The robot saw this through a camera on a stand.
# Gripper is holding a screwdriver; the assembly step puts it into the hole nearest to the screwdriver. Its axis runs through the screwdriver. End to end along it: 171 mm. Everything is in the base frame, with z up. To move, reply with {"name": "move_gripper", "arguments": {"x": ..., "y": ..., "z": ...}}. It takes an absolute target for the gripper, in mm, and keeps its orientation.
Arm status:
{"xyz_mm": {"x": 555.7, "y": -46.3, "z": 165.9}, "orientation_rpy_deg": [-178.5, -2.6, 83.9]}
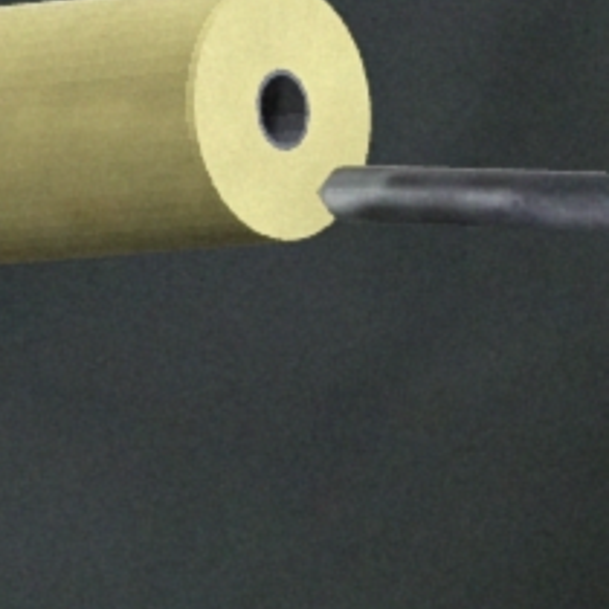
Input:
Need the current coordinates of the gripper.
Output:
{"x": 555.7, "y": -46.3, "z": 165.9}
